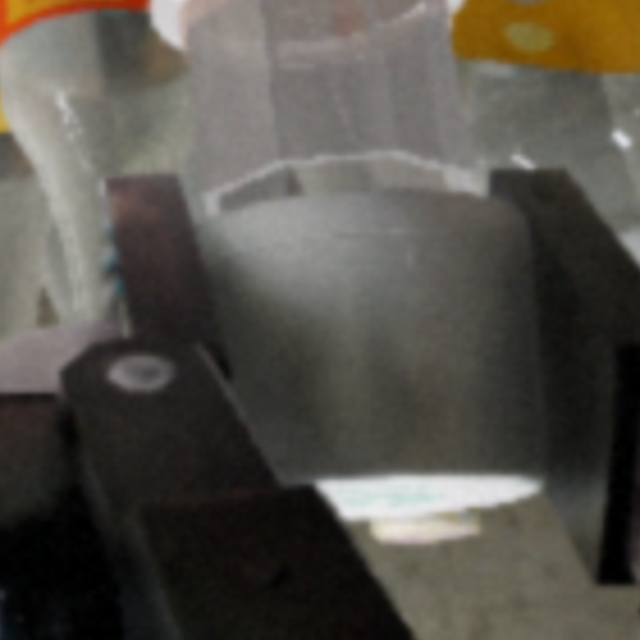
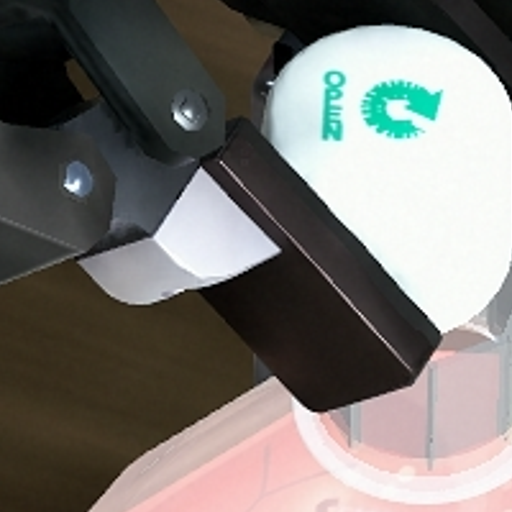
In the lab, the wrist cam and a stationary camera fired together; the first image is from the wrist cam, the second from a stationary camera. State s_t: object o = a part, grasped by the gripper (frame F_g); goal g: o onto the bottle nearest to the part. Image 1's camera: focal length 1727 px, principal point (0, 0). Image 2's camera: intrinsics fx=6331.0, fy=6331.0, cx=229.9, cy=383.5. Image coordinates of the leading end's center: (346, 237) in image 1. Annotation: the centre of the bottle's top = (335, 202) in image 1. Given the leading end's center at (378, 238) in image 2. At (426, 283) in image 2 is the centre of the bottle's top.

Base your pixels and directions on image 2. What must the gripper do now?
Tilt the part's rear end 3° to the left, pivoting on its leading end. Shift the part 5.9 mm to the right and 2.2 mm nearer to the camera. Then push it straight on.
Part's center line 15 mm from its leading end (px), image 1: (365, 401)
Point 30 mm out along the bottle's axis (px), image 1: (376, 519)
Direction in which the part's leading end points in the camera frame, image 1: [-0.03, -0.92, 0.39]
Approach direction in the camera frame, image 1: [-0.04, -0.90, 0.44]
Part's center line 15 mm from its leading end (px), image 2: (386, 160)
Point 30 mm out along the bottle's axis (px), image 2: (430, 120)
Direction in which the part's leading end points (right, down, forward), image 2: [-0.04, 0.60, 0.80]
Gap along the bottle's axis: 5.7 mm
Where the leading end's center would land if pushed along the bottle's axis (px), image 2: (378, 268)
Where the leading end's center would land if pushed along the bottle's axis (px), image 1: (339, 180)
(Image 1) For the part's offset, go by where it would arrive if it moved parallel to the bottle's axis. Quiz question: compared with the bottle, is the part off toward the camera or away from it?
Toward it
